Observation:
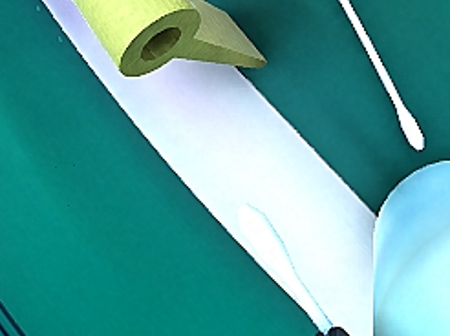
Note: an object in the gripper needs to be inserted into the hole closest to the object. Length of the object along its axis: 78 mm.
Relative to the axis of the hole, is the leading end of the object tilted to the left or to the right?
right
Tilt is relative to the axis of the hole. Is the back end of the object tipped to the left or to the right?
left
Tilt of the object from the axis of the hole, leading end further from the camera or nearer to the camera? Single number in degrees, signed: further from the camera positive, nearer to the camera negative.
-1
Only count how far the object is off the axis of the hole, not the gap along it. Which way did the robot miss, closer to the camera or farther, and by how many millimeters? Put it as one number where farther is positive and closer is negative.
-2.5 mm
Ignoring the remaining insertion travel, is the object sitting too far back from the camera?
No.
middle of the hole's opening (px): x=161, y=44
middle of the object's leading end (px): x=241, y=205
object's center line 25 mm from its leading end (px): x=323, y=323
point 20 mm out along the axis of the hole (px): x=223, y=125
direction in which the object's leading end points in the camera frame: [-0.55, -0.83, 0.04]
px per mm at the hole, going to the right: 5.3
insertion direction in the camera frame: [-0.63, -0.77, 0.04]
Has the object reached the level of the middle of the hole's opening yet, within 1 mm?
no
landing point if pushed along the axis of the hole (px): x=131, y=59
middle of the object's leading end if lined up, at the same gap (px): x=270, y=183
